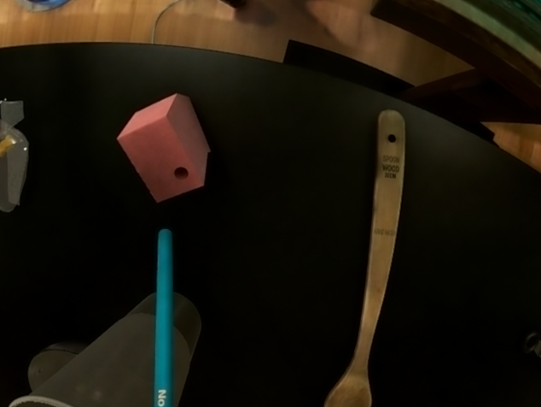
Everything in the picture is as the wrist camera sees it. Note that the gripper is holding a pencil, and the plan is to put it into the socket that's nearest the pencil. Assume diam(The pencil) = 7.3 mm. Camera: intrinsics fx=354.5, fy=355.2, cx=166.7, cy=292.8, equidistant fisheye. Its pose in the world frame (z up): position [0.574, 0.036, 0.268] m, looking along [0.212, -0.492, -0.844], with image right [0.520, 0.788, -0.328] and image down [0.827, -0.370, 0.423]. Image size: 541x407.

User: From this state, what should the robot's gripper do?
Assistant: Swing the pencil's back end 9 degrees left and 5 degrees toward the camera, pivoting on its leading end. Shift the pencil 0.7 mm right and 15.2 mm toward the camera. Then guide it straight in.
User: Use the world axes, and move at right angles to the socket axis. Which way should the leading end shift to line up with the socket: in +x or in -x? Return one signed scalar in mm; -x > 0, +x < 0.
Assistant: 8.6
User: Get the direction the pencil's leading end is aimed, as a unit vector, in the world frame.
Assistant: [-0.54, 0.01, -0.84]
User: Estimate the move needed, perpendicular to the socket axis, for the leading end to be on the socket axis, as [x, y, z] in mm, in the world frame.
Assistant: [-8.6, 11.9, 4.1]
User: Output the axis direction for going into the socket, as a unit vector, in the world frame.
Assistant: [-0.38, 0.04, -0.92]
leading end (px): (165, 233)
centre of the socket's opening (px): (181, 173)
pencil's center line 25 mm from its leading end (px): (165, 268)
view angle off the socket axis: 28 degrees
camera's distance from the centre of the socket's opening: 21.6 cm
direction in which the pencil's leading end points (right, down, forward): [0.00, -0.80, 0.60]
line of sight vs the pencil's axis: 44 degrees
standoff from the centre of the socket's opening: 41.3 mm
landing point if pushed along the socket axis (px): (175, 193)
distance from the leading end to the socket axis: 15.2 mm
